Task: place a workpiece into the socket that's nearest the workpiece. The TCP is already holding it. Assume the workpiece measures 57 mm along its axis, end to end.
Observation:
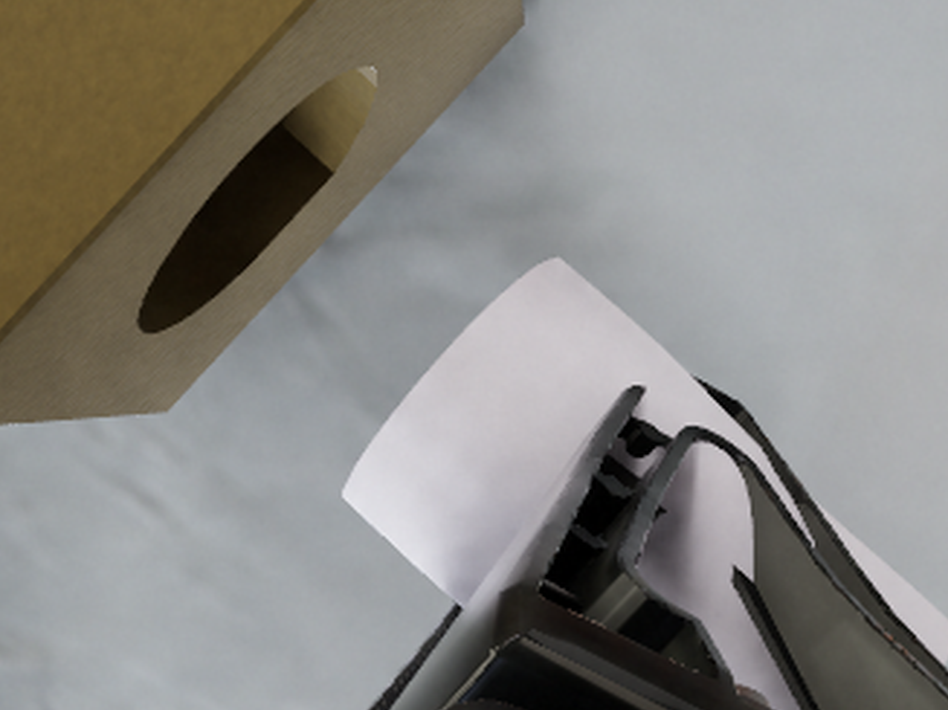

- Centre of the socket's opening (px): (259, 203)
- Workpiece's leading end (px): (453, 379)
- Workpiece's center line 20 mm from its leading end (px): (588, 504)
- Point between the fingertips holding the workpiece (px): (606, 494)
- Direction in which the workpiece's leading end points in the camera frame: [-0.74, -0.67, 0.08]
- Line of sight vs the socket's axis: 78°
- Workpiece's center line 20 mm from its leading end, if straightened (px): (588, 503)
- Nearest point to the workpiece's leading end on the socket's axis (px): (451, 379)
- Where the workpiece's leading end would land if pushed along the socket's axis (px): (265, 207)
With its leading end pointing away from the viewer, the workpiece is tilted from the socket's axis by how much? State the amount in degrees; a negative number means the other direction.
+5
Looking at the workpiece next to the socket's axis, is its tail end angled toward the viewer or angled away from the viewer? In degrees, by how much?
5° toward
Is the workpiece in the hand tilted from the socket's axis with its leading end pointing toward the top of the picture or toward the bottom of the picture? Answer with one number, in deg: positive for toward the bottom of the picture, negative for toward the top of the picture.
0
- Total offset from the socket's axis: 3.2 mm
